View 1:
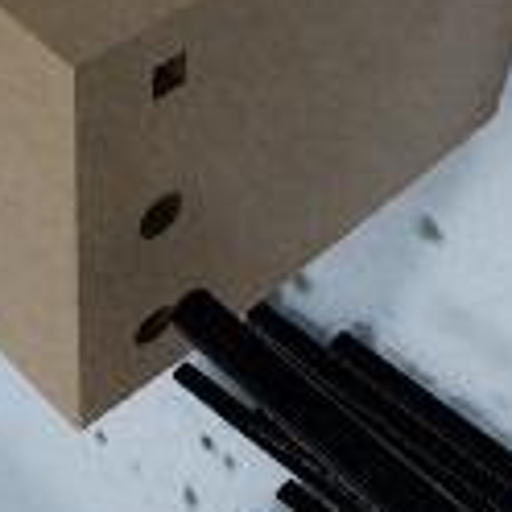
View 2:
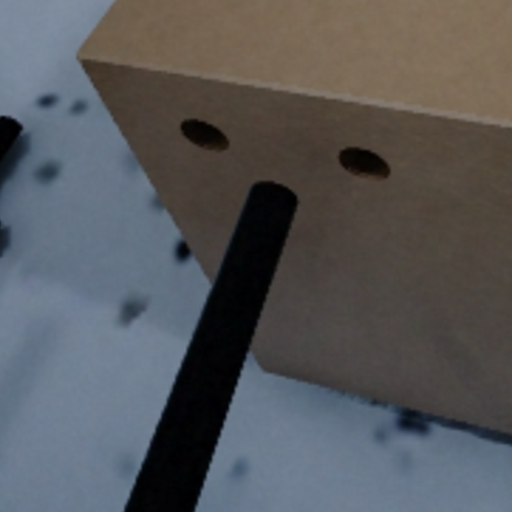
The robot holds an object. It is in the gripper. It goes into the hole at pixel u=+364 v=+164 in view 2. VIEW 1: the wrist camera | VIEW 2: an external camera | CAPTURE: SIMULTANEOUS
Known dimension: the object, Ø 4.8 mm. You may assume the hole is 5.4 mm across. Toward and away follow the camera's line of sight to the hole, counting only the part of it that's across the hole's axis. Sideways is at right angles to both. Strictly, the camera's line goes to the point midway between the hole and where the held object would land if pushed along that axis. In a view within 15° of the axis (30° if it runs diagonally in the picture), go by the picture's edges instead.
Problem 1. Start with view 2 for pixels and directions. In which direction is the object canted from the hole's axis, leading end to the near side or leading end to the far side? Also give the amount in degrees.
far side, 7°
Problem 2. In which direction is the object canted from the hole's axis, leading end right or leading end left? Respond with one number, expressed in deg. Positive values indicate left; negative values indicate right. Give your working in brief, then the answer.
Leading end at (273, 197)
20 mm back along its center line: (195, 411)
If it were straight, that would be at (171, 414)
The difference has a component of 21.5 px right
At about 12.81 px/mm, that's 21.5 / 12.81 = 1.7 mm
Its rear end leans asin(1.7 / 20) = 5° that way, so its leading end points left
Final answer: 5
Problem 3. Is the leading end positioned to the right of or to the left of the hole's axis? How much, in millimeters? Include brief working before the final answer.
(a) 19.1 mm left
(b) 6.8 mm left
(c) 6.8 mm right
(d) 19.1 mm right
Leading end at (273, 197), hole at (364, 164)
Gap along the axis ≈ 6.3 mm
Pushed straight in, it lands at (298, 143)
Its miss has a component of 68.4 px left
Scale that way ≈ 10.07 px/mm
Offset = 68.4 / 10.07 = 6.8 mm
Final answer: b
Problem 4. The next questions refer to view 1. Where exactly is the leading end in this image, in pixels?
(189, 308)
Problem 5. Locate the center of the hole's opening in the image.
(161, 215)
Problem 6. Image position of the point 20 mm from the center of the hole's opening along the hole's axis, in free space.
(318, 348)
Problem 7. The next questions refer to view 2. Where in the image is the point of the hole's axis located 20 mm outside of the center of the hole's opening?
(284, 364)
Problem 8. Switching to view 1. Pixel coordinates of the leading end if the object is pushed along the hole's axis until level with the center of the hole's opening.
(145, 268)
